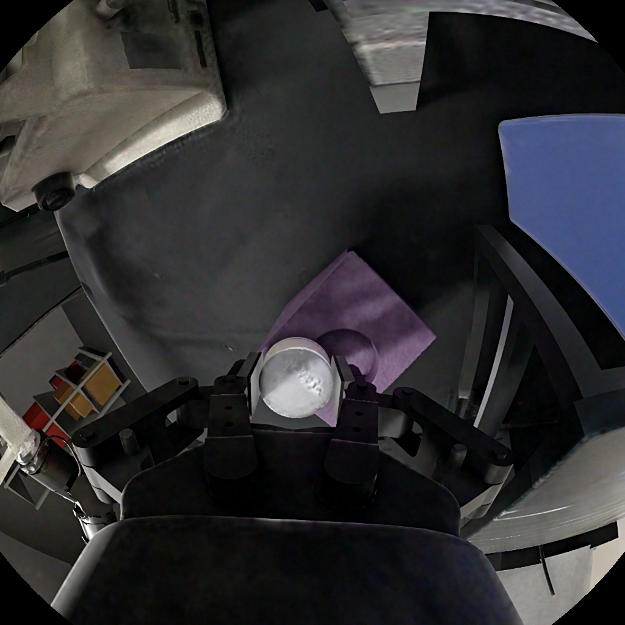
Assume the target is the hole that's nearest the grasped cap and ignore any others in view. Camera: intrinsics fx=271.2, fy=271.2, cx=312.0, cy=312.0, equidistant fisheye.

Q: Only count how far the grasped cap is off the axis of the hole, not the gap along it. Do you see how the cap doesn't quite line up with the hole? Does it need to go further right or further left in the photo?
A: It needs to go further right.
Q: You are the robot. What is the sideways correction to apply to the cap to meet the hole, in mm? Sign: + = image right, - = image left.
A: +27 mm
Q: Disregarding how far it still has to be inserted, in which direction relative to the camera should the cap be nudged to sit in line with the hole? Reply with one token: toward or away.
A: toward
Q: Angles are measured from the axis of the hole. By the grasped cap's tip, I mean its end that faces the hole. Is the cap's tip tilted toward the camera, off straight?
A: No.
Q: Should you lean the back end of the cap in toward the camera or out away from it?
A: away
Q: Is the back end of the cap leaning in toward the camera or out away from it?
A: toward
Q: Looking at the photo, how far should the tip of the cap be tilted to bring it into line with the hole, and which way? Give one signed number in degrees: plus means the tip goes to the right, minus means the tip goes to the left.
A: 4°
